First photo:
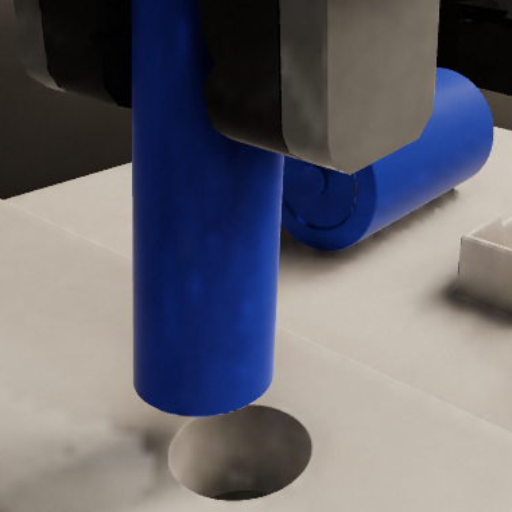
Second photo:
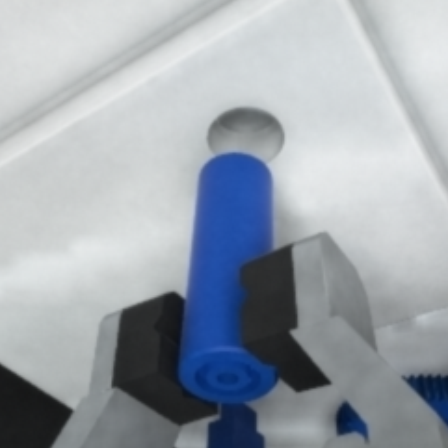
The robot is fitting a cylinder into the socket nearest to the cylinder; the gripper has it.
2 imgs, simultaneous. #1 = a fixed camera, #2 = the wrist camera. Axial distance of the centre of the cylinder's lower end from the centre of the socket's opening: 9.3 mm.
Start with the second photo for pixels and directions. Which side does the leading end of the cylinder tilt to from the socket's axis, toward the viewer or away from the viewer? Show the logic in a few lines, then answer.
If it were straight, the cylinder would be seen about 41° from end-on
It's seen about 40° from end-on
Its tail end leans 41 - 40 = 1° toward the viewer, so its leading end points away from the viewer
Answer: away
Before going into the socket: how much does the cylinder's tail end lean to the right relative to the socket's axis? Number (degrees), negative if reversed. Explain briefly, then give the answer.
Leading end at [235, 181]
30 mm back along its center line: [231, 287]
If it were straight, that would be at [233, 290]
The difference has a component of 2.1 px to the left
At about 5.51 px/mm, that's 2.1 / 5.51 = 0.4 mm
Its tail end leans asin(0.4 / 30) = 1° that way, so its leading end points to the right
Answer: -1
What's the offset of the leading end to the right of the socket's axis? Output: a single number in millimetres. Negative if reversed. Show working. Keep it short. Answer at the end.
Leading end at [235, 181], socket at [245, 139]
Gap along the axis ≈ 9.3 mm
Pushed straight in, it lands at [235, 154]
Its miss has a component of 9.6 px to the left
Scale that way ≈ 4.5 px/mm
Offset = 9.6 / 4.5 = 2.1 mm
Answer: -2.1
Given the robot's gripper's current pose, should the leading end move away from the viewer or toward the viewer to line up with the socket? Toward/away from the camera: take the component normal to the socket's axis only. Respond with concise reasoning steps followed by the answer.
The second photo: leading end at [235, 181], socket at [245, 139]
The first photo: leading end at [204, 377], socket at [241, 447]
Let g be the gap along the axis, d the offset away from the second photo's camera, and s the offset to the right in the second photo
s ≈ -2.1 mm
In the second photo it looks 8.8 mm out along the axis: 0.61 g + 0.79 d + 0.01 s = 8.8
In the first photo it looks 7.9 mm out along the axis: 0.78 g - 0.15 d - 0.61 s = 7.9
Solving: g = 9.3 mm, d = 4.0 mm
Answer: toward
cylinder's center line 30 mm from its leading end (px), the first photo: [209, 133]
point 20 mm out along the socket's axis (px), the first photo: [242, 299]
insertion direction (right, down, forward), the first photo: [-0.06, 0.96, 0.28]
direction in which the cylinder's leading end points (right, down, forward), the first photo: [-0.08, 0.96, 0.26]
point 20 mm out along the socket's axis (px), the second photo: [245, 202]
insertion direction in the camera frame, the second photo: [0.04, -0.73, 0.69]
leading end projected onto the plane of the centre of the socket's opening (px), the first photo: [204, 443]
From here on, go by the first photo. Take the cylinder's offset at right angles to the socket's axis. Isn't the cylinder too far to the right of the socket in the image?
No
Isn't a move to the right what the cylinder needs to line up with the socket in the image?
Yes
